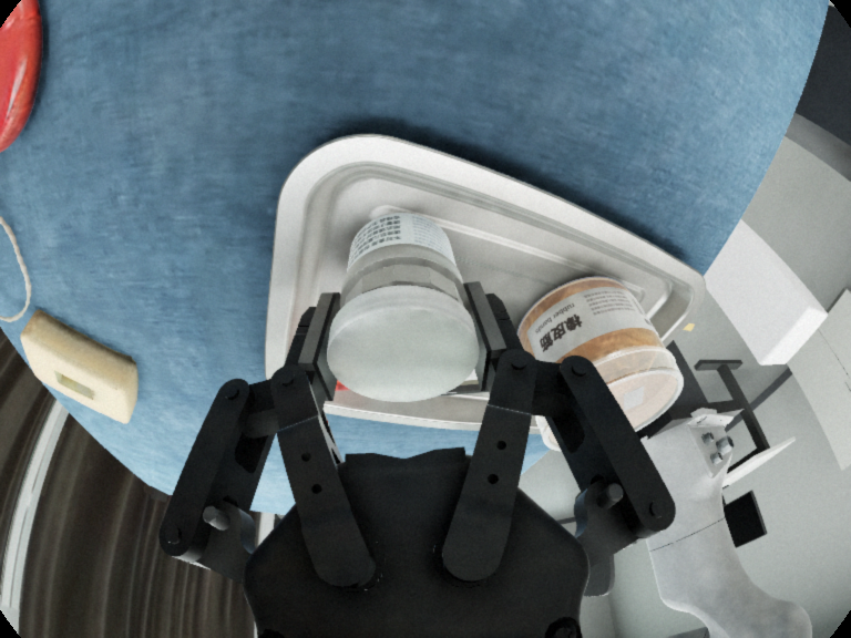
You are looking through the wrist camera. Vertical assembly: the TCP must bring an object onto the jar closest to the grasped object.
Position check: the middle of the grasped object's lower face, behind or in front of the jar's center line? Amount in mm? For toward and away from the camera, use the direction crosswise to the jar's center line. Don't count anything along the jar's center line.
0 mm
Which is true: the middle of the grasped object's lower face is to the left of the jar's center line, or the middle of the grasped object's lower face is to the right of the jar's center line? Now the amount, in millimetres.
left, 1 mm
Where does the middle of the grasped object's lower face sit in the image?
(402, 339)
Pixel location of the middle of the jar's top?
(404, 328)
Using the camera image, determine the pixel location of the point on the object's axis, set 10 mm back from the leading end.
(403, 362)
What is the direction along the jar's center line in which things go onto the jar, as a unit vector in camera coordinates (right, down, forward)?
[-0.08, -0.71, 0.69]
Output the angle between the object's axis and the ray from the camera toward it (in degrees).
50°
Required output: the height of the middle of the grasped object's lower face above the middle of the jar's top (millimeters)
5 mm
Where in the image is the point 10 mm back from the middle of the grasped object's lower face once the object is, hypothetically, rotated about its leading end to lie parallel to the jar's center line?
(403, 362)
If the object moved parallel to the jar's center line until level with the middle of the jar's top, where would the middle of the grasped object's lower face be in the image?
(402, 329)
